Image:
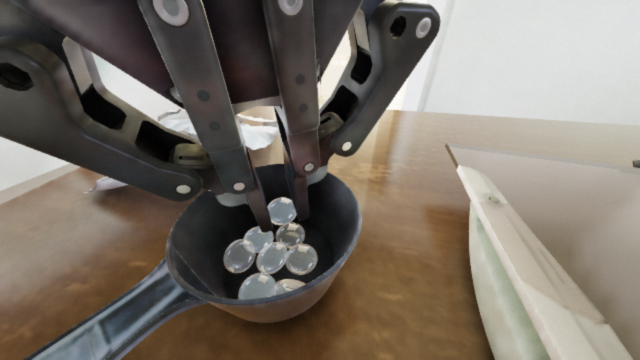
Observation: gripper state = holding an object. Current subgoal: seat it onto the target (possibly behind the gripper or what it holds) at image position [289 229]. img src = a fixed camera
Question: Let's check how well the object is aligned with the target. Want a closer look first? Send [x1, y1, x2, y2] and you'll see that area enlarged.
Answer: [230, 170, 330, 270]
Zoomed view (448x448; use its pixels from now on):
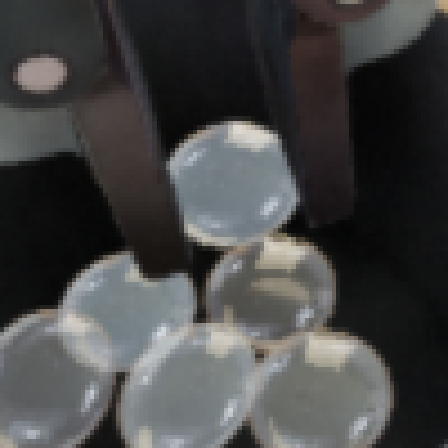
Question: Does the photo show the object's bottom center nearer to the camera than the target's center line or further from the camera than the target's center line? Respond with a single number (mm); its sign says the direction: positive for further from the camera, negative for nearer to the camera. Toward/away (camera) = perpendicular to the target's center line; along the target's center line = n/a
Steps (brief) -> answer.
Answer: Bottom at [235, 197], target at [267, 265]
Gap along the axis ≈ 10.6 mm
Pushed straight on, it lands at [242, 250]
Its miss has a component of 18.9 px further from the camera
Scale that way ≈ 5.2 px/mm
Offset = 18.9 / 5.2 = 3.6 mm
Answer: +3.6
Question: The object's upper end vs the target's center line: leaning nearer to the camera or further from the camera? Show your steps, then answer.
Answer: Bottom at [235, 197]
10 mm back along its center line: [224, 153]
If it were straight, that would be at [228, 143]
The difference has a component of 8.1 px nearer to the camera
At about 4.96 px/mm, that's 8.1 / 4.96 = 1.6 mm
Its upper end leans asin(1.6 / 10) = 9° that way, so its bottom points further from the camera
Answer: nearer
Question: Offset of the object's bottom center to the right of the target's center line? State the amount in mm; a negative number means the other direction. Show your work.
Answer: Bottom at [235, 197], target at [267, 265]
Gap along the axis ≈ 10.6 mm
Pushed straight on, it lands at [242, 250]
Its miss has a component of 23.0 px to the left
Scale that way ≈ 7.05 px/mm
Offset = 23.0 / 7.05 = 3.3 mm
Answer: -3.3
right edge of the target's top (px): [307, 259]
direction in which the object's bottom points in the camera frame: [0.02, 0.70, 0.71]
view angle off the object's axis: 37 degrees
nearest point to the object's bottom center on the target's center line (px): [261, 212]
